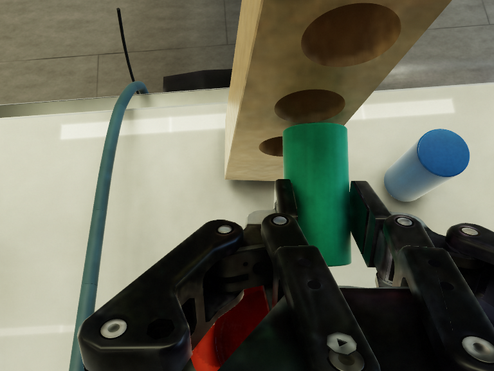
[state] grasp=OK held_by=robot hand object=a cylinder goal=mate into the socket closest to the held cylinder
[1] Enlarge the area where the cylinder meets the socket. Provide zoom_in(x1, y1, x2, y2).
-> zoom_in(150, 30, 420, 300)
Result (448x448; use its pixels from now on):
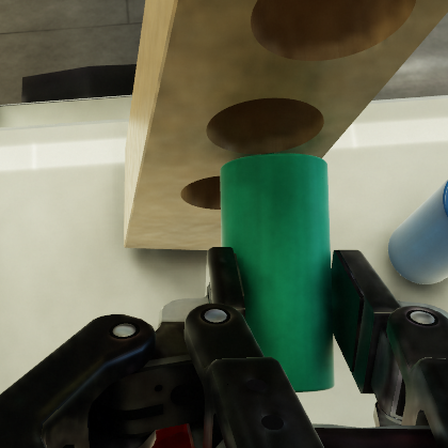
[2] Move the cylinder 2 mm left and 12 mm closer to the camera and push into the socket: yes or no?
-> No. Tilt the cylinder's tail end 11° closer to the camera, pivoting on its leading end. Then make that move, and push it straight in.
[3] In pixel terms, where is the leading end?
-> (273, 166)
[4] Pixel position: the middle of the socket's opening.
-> (264, 128)
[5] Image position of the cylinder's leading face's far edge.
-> (273, 177)
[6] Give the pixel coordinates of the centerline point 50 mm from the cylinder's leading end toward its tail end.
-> (277, 346)
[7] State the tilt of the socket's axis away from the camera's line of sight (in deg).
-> 63°
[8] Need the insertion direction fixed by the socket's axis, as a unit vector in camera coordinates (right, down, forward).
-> [0.00, -0.96, 0.28]
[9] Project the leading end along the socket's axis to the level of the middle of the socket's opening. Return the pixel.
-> (271, 147)
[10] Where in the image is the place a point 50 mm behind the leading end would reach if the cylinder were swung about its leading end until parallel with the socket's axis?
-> (283, 344)
